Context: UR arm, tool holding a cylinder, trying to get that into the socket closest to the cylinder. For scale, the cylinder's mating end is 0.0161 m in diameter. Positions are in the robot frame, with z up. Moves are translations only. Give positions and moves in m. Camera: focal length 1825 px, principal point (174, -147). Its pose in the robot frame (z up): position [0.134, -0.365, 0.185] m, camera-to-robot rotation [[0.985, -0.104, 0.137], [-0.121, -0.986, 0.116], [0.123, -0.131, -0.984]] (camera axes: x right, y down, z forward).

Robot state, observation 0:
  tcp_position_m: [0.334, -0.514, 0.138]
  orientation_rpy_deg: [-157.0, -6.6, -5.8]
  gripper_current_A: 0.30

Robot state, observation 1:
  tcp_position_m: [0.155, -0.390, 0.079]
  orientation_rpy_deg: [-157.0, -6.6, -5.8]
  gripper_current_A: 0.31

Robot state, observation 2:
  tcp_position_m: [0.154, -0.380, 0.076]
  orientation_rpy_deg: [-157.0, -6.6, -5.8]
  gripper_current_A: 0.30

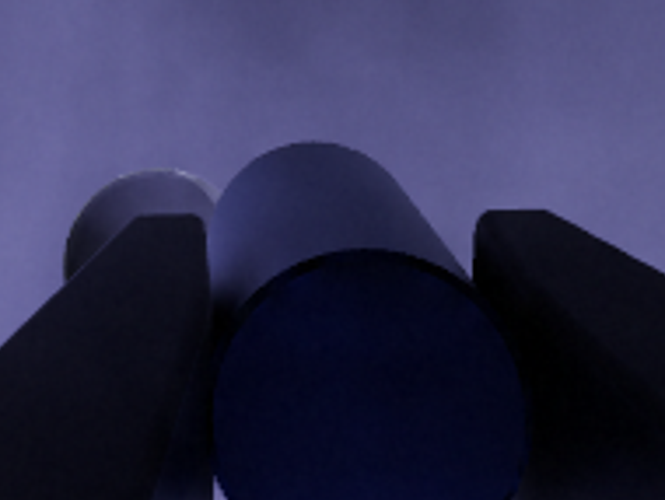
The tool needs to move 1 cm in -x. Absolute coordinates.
[0.144, -0.380, 0.076]
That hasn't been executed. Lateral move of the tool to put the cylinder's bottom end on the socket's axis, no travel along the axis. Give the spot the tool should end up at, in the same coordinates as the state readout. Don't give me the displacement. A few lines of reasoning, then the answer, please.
Now at [0.154, -0.380, 0.076]
Move by [-0.009, -0.003, 0.000]
x: 0.154 - 0.009 = 0.145
y: -0.380 - 0.003 = -0.383
z: 0.076 + 0.000 = 0.076
Answer: [0.145, -0.383, 0.076]
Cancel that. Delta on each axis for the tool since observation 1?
[-0.001, 0.010, -0.003]
